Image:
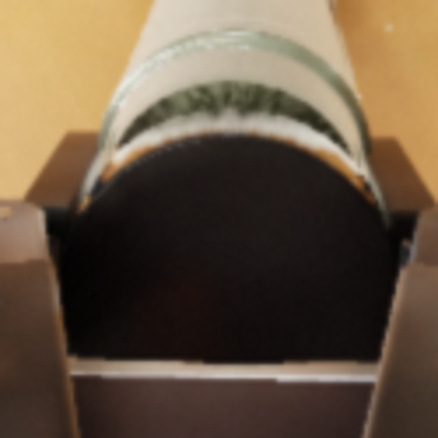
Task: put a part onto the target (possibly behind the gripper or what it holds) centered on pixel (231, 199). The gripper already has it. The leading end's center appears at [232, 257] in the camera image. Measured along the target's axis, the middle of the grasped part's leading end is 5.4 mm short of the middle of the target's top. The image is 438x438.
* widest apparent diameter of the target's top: 274 px
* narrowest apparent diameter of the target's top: 238 px
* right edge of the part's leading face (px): [387, 266]
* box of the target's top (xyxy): [95, 74, 368, 311]
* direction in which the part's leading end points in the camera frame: [0.00, -0.23, 0.97]
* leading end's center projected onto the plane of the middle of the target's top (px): [233, 236]
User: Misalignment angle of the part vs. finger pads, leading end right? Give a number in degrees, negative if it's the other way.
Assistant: +1
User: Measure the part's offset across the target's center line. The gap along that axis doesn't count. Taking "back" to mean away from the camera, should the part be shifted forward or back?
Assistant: forward
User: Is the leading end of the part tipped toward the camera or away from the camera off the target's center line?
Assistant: away
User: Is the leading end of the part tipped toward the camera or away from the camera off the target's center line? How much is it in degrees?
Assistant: 9 degrees away
